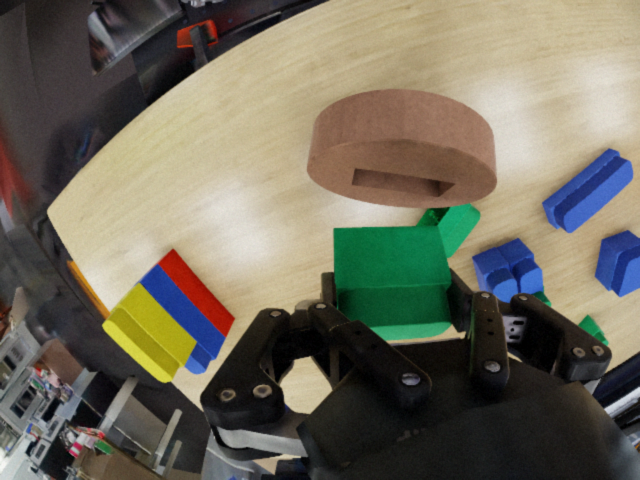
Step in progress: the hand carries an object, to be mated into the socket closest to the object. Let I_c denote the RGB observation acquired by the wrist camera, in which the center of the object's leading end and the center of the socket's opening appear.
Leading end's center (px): [384, 241]
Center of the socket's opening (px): [401, 183]
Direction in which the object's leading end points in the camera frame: [0.00, -0.83, 0.56]
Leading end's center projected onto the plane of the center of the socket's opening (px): [389, 178]
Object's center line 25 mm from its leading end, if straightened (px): [379, 281]
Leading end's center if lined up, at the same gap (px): [396, 244]
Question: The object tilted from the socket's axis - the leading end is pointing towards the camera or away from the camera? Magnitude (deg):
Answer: 25.9° away
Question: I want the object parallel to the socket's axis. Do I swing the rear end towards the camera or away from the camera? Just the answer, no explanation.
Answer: Away
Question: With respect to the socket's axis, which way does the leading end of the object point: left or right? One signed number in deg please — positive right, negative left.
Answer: -12.3
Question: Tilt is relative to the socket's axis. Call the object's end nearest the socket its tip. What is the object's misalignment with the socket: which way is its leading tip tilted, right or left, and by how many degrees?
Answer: Left, 12.3 degrees
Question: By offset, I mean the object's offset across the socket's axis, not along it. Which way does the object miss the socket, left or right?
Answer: left
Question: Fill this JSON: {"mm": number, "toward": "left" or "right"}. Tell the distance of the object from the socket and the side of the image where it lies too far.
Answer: {"mm": 8.0, "toward": "left"}
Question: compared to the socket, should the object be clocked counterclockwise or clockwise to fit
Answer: clockwise
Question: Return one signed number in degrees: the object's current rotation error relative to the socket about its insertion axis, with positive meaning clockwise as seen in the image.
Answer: -2.1
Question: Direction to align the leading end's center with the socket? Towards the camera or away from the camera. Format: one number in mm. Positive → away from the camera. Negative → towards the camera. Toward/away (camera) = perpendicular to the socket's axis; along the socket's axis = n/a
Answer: 8.7
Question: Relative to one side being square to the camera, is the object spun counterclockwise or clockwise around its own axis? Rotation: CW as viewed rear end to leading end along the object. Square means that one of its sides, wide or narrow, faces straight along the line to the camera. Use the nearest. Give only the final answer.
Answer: Clockwise
